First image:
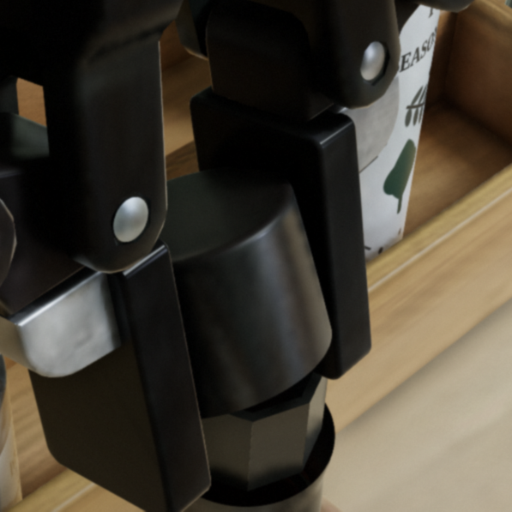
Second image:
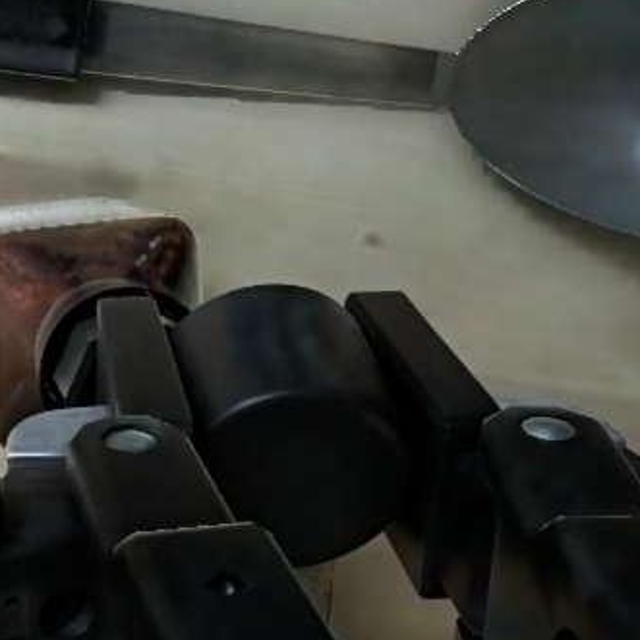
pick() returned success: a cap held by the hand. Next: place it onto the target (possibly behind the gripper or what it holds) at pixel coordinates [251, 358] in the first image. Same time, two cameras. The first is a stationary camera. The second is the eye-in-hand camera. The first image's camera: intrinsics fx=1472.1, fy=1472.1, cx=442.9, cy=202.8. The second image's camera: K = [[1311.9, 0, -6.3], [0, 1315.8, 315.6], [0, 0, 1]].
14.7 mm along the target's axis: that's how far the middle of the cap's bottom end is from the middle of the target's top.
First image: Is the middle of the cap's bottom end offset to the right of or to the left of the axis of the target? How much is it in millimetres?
2.7 mm left
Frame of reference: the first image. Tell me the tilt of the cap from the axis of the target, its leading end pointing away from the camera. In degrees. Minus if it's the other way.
-20
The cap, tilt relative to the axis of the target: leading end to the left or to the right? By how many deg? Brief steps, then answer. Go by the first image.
Leading end at (231, 358)
20 mm back along its center line: (181, 217)
If it were straight, that would be at (237, 246)
The difference has a component of 58.8 px to the left
At about 8.67 px/mm, that's 58.8 / 8.67 = 6.8 mm
Its back end leans asin(6.8 / 20) = 20° that way, so its leading end points to the right
=> 20° right
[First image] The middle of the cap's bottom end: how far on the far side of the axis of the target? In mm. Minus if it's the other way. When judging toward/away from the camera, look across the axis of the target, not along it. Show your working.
The first image: leading end at (231, 358), target at (251, 358)
The second image: leading end at (259, 372), target at (146, 398)
Let g be the gap along the axis, d the offset away from the first image's camera, and s the offset to the right in the first image
s ≈ -2.7 mm
In the first image it looks -0.1 mm out along the axis: 0.64 g + 0.77 d + 0.01 s = -0.1
In the second image it looks 12.5 mm across the axis (right is positive): -1.0 d - 0.01 s = 12.5
Solving: g = 14.9 mm, d = -12.5 mm
=> -12.5
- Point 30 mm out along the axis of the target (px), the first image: (263, 201)
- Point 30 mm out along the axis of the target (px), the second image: (193, 453)
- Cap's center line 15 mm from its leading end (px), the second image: (285, 456)
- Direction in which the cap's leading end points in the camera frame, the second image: [-0.03, -0.59, 0.81]
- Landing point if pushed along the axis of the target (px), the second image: (231, 352)
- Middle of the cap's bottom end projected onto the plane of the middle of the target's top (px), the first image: (226, 430)
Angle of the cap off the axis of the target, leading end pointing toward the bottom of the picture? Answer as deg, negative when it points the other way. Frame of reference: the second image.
-28
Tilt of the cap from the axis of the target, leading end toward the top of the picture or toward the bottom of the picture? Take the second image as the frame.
Up
